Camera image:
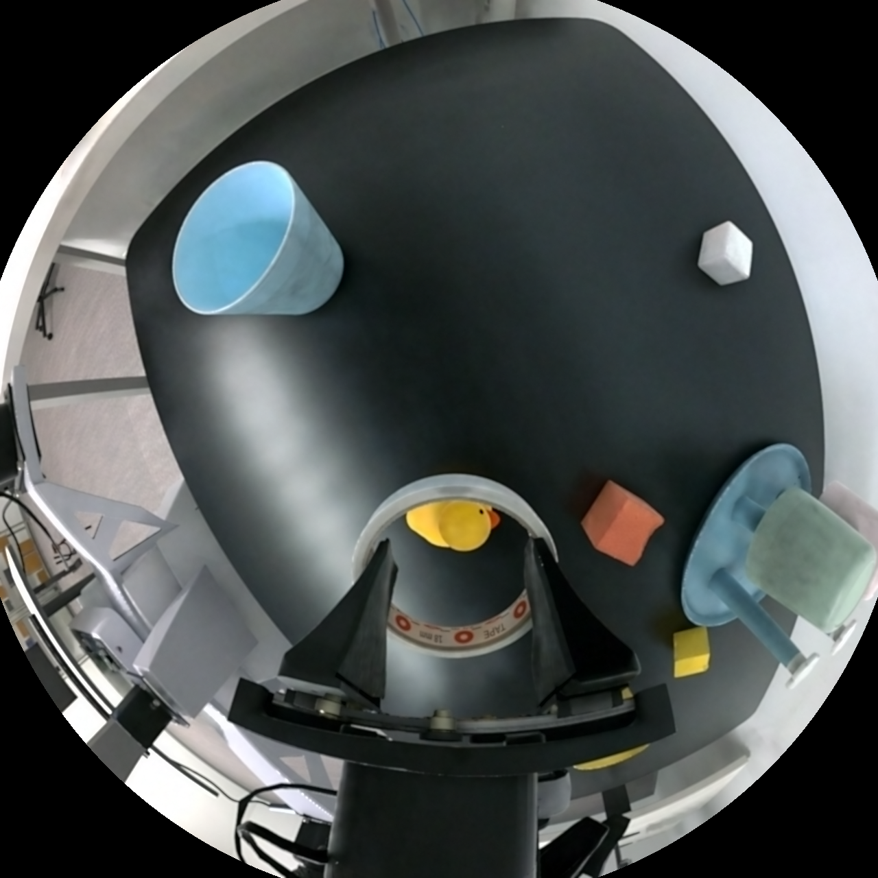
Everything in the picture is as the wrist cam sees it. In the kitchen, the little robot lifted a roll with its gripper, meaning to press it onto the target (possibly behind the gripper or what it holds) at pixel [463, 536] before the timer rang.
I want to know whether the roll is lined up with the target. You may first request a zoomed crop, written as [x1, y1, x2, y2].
[330, 410, 620, 700]
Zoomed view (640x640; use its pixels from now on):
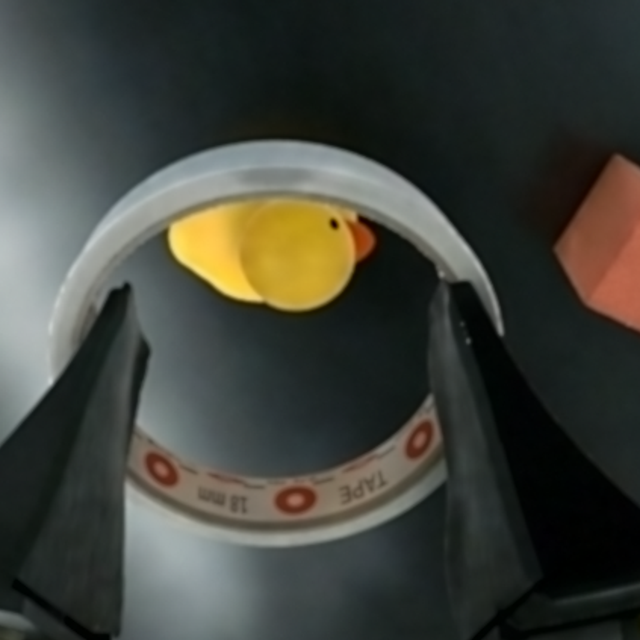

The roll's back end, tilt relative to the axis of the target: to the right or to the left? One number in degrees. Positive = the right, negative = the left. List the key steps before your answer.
Leading end at (274, 342)
10 mm back along its center line: (276, 366)
If it were straight, that would be at (272, 370)
The difference has a component of 3.8 px to the right
At about 5.0 px/mm, that's 3.8 / 5.0 = 0.8 mm
Its back end leans asin(0.8 / 10) = 5° that way, so its leading end points to the left
Answer: 5

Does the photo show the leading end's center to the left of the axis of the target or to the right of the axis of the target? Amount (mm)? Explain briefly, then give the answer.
Leading end at (274, 342), target at (294, 279)
Gap along the axis ≈ 17.5 mm
Pushed straight on, it lands at (278, 301)
Its miss has a component of 13.8 px to the left
Scale that way ≈ 4.3 px/mm
Offset = 13.8 / 4.3 = 3.2 mm
Answer: left, 3.2 mm

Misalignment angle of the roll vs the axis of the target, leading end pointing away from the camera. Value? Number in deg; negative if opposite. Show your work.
Leading end at (274, 342)
10 mm back along its center line: (276, 366)
If it were straight, that would be at (272, 370)
The difference has a component of 3.5 px nearer to the camera
At about 3.9 px/mm, that's 3.5 / 3.9 = 0.9 mm
Its back end leans asin(0.9 / 10) = 5° that way, so its leading end points further from the camera
Answer: 5

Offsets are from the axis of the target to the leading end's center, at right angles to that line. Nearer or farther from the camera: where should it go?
nearer

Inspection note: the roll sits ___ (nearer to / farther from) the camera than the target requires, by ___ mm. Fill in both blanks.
Farther from, 6.4 mm
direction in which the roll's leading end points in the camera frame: [0.02, -0.12, 0.99]
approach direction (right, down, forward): [0.10, -0.20, 0.97]
